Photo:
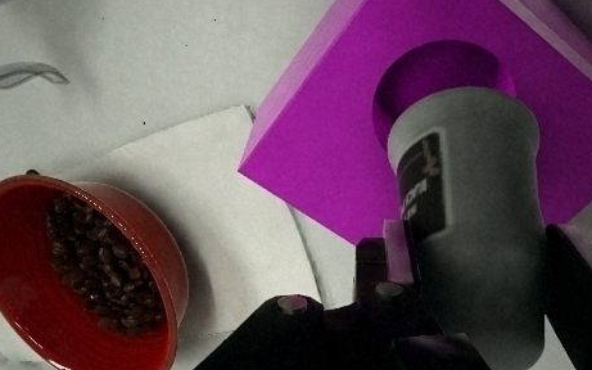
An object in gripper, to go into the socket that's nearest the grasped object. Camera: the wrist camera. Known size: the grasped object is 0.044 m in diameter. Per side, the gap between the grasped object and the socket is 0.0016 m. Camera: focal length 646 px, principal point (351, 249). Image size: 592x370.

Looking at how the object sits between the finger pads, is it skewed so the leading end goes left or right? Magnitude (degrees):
0.0°

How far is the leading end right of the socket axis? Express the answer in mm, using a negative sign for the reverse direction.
3

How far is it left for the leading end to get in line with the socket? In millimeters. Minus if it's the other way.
3

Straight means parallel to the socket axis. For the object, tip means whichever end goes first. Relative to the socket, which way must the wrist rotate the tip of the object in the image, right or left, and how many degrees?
Left, 7.0 degrees

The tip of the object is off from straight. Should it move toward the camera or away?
away

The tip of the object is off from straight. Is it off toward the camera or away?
toward

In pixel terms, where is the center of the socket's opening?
(443, 111)

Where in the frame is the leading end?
(461, 141)

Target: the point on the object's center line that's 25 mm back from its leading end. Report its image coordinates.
(468, 208)

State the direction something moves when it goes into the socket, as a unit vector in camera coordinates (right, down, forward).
[0.02, -0.57, 0.82]

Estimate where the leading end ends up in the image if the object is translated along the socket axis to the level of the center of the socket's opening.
(452, 108)
